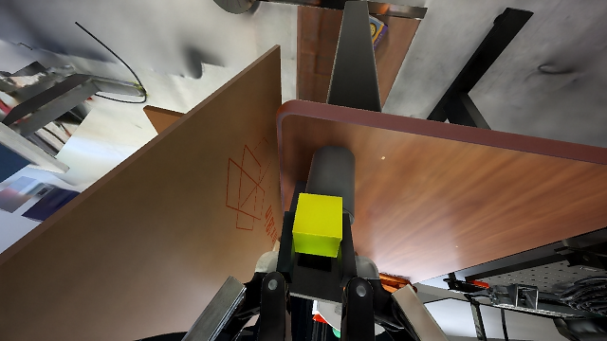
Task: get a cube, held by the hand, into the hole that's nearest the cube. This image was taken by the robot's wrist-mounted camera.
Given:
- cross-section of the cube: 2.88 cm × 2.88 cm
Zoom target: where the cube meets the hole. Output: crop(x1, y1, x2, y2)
crop(270, 200, 370, 300)
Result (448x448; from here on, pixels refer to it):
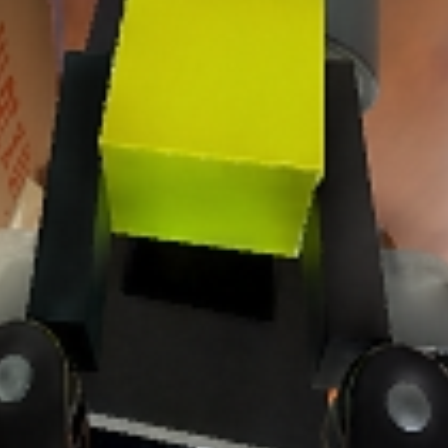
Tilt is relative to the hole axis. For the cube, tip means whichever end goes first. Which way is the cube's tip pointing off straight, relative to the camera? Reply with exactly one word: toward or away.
toward
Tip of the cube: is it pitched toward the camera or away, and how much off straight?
Toward, 5°
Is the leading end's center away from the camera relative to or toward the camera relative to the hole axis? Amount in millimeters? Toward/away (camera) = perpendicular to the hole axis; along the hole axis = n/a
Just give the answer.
Toward, 2.8 mm
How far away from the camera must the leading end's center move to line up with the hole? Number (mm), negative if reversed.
2.8
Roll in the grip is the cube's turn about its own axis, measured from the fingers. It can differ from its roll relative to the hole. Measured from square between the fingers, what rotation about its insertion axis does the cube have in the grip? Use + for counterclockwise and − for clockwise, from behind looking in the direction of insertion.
-5°
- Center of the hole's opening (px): x=206, y=227
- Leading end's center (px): x=211, y=157
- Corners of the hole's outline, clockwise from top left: x=146, y=143, x=286, y=167, x=273, y=322, x=118, y=292
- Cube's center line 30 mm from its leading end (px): x=219, y=60
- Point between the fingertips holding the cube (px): x=207, y=85
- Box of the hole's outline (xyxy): [118, 143, 286, 322]
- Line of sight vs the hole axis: 16 degrees
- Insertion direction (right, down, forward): [0.02, 0.63, 0.78]
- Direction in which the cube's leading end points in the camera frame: [0.02, 0.69, 0.72]
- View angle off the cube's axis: 25 degrees
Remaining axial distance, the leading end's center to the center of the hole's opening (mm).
Hard to tell at this size: probably 43 to 63 mm. A closer look would settle it.
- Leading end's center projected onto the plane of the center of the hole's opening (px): x=203, y=240
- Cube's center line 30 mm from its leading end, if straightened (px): x=218, y=76
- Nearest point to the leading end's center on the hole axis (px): x=214, y=140
